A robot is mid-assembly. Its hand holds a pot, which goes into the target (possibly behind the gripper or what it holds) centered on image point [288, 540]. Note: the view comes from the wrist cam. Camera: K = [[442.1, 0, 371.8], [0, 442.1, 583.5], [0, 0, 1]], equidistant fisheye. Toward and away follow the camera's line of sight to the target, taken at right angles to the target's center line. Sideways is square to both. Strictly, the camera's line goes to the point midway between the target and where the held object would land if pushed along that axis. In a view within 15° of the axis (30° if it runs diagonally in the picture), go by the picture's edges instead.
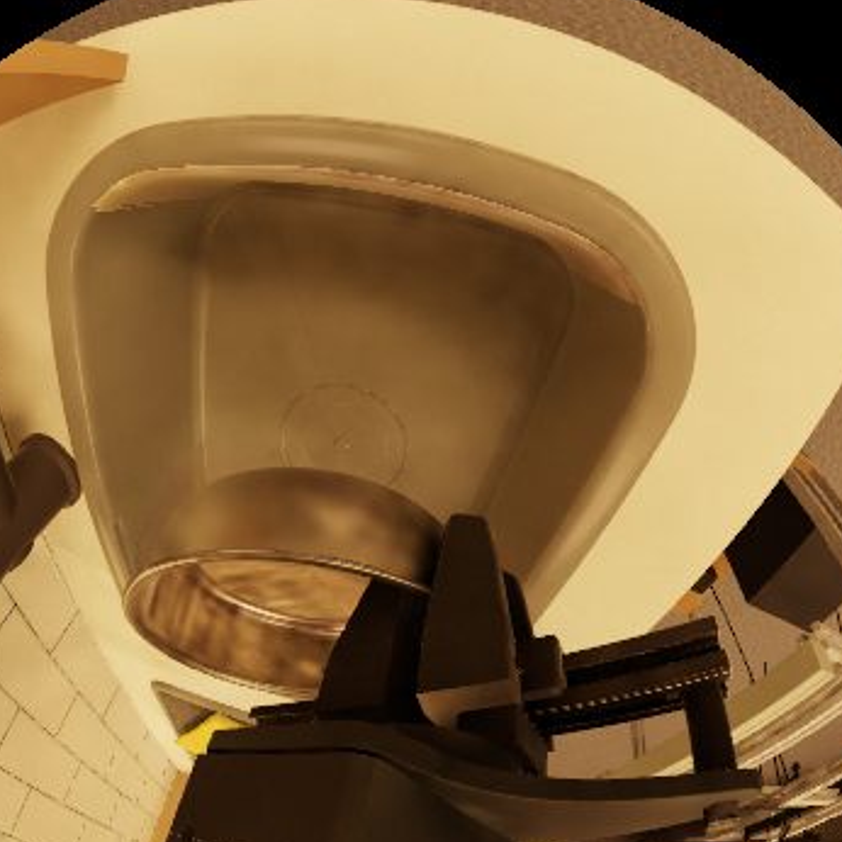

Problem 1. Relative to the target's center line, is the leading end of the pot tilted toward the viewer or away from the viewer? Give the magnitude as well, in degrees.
9° toward
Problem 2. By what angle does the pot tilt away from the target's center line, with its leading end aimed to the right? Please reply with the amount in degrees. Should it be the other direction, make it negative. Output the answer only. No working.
-12
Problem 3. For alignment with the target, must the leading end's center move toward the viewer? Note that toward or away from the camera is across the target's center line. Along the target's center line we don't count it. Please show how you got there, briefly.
Leading end at (313, 562), target at (288, 540)
Gap along the axis ≈ 11.2 mm
Pushed straight in, it lands at (323, 538)
Its miss has a component of 16.3 px toward the viewer
Scale that way ≈ 2.13 px/mm
Offset = 16.3 / 2.13 = 7.7 mm
=> No
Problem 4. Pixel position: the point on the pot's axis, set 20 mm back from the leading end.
(304, 622)
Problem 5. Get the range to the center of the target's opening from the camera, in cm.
14.7 cm
